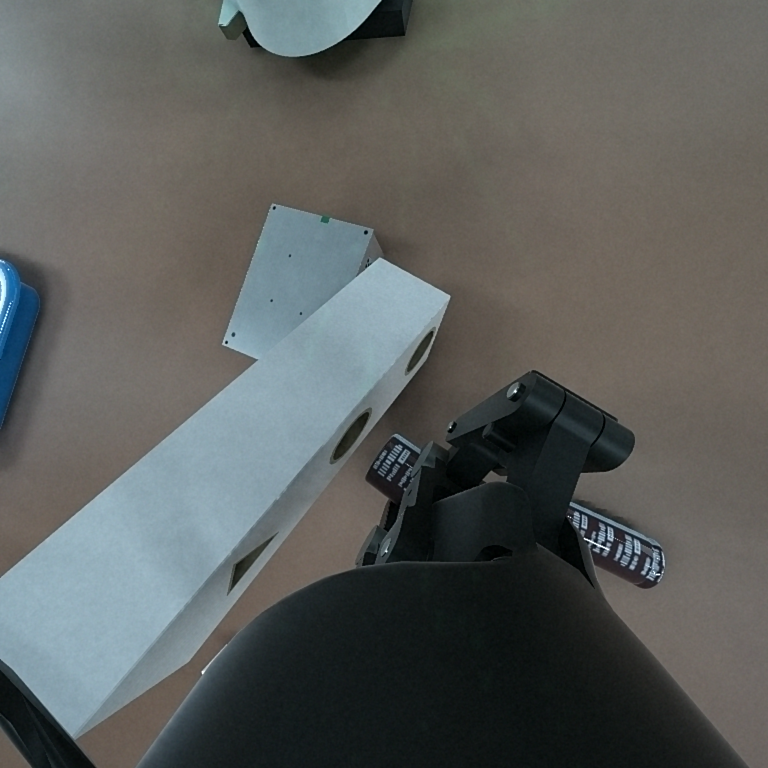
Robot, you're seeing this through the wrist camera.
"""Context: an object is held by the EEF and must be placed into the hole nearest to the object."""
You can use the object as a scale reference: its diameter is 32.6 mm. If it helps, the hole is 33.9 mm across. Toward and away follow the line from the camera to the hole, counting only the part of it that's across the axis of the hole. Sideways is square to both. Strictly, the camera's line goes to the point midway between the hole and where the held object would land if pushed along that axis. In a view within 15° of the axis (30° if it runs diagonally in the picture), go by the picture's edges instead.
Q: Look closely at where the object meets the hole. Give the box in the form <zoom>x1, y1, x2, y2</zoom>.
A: <zoom>290, 390, 430, 530</zoom>
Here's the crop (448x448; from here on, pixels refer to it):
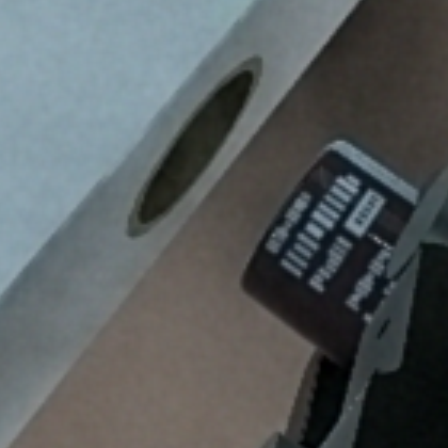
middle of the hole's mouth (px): (198, 146)
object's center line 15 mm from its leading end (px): (356, 260)
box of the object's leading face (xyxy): [235, 137, 338, 287]
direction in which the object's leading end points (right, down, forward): [-0.82, -0.53, 0.23]
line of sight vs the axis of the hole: 78 degrees
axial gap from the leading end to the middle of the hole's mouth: 2.0 cm
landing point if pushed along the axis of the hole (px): (201, 147)
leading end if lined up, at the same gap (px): (286, 211)

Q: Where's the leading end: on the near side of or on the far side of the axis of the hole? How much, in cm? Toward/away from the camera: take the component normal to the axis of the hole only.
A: Unclear from this view: somewhere between 0.0 cm and 1.2 cm to the far side. A closer look or another angle would help.

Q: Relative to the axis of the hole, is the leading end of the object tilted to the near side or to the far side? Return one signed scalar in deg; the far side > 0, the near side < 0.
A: +1
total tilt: 1 degree
